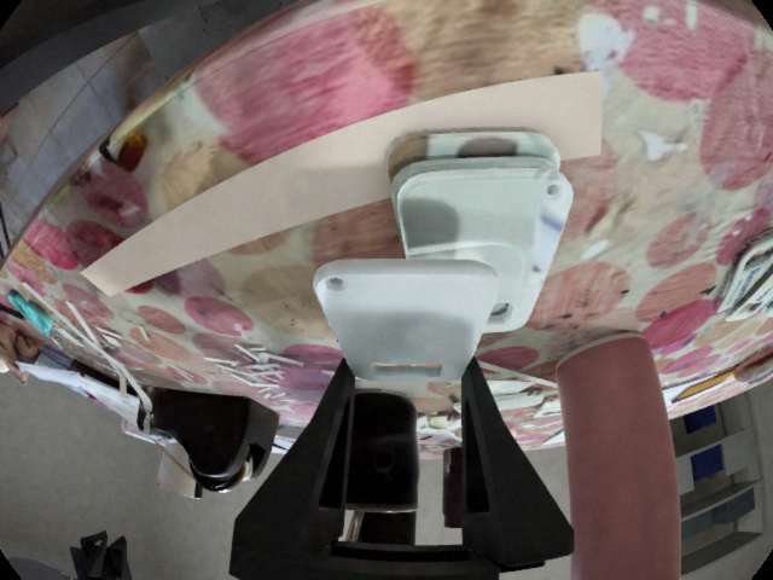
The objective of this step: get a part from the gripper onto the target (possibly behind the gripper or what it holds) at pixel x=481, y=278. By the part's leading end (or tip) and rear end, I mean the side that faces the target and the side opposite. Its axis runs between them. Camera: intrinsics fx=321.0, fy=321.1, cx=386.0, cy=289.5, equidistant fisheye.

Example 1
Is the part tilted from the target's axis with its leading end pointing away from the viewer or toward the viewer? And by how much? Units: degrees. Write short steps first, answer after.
If it were straight, the part would be seen about 62° from end-on
It's seen about 63° from end-on
Its rear end leans 63 - 62 = 1° away from the viewer, so its leading end points toward the viewer
=> 1 degree toward
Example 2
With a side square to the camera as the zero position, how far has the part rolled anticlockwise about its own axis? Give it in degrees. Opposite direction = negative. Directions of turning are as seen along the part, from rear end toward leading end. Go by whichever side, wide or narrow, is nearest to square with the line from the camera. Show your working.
Across its leading end, its midline runs from [337, 331] to [477, 333]
Square to the camera, that would run from [337, 330] to [477, 333]
So it's rolled about 1° anticlockwise
=> 1
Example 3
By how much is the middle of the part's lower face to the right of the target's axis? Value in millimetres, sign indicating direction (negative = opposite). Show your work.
Leading end at [407, 332], target at [481, 278]
Gap along the axis ≈ 16.9 mm
Pushed straight on, it lands at [407, 289]
Its miss has a component of 74.6 px to the left
Scale that way ≈ 2.91 px/mm
Offset = 74.6 / 2.91 = 25.6 mm
=> -25.6
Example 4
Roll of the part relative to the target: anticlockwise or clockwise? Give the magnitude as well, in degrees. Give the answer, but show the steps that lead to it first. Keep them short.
Across its leading end, its midline runs from [337, 331] to [477, 333]
Matched to the target, that would run from [339, 334] to [478, 329]
So it's rolled about 5° clockwise
=> 5 degrees clockwise
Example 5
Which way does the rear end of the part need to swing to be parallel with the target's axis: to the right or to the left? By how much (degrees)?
1 degree right
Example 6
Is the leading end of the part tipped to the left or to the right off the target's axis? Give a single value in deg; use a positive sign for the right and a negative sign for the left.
1
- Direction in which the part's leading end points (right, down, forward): [0.05, -0.82, 0.57]
